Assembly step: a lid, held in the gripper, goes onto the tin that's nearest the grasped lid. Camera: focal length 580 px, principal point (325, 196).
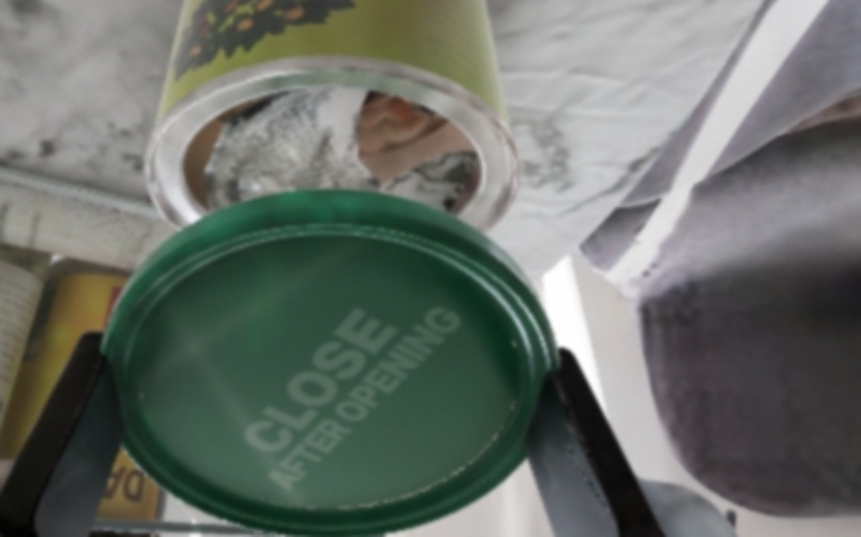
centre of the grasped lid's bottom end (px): (328, 379)
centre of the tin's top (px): (331, 199)
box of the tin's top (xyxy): [143, 66, 521, 277]
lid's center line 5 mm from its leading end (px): (328, 399)
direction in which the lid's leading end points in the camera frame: [0.00, -0.50, 0.87]
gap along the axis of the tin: 40.2 mm
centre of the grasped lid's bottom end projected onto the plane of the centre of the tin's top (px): (331, 208)
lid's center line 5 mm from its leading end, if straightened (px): (327, 405)
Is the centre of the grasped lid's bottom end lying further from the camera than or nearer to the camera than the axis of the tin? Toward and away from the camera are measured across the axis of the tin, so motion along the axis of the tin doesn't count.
further
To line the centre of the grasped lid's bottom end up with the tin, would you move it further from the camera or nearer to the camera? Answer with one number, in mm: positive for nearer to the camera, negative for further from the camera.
3.9
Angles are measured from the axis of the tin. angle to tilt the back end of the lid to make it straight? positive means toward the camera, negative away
-27°
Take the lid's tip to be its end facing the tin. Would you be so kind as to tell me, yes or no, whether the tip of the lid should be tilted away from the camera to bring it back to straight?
No
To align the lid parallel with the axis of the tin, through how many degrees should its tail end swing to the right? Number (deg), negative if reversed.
-1
